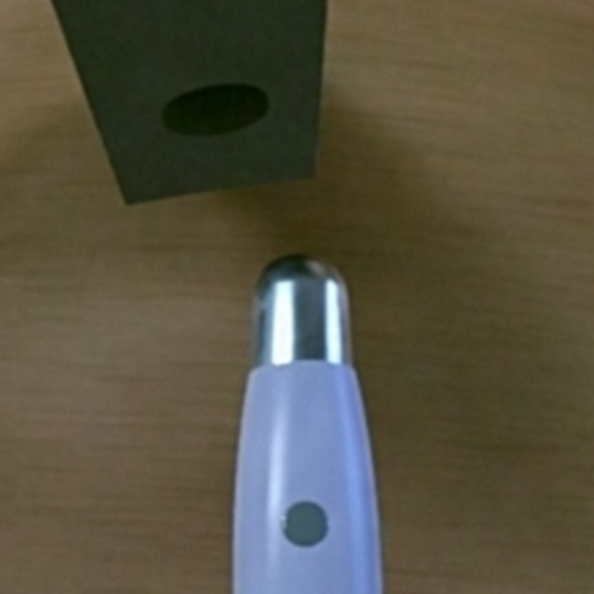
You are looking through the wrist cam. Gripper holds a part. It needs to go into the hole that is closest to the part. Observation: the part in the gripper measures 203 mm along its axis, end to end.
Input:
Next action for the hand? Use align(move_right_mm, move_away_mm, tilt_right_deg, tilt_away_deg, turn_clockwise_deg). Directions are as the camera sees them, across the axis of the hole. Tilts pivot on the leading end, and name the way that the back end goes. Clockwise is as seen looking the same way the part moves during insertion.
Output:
align(-8.5, 4.4, 7, 3, 0)

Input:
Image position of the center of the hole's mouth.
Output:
(215, 111)

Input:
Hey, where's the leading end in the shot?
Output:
(298, 257)

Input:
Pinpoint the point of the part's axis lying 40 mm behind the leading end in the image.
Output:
(306, 552)

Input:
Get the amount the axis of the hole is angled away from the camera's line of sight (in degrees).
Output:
47°

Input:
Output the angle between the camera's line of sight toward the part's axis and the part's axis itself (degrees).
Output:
57°

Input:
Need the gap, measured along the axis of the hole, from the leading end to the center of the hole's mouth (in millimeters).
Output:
34.2 mm

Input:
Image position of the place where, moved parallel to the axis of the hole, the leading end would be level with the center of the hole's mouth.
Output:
(263, 85)
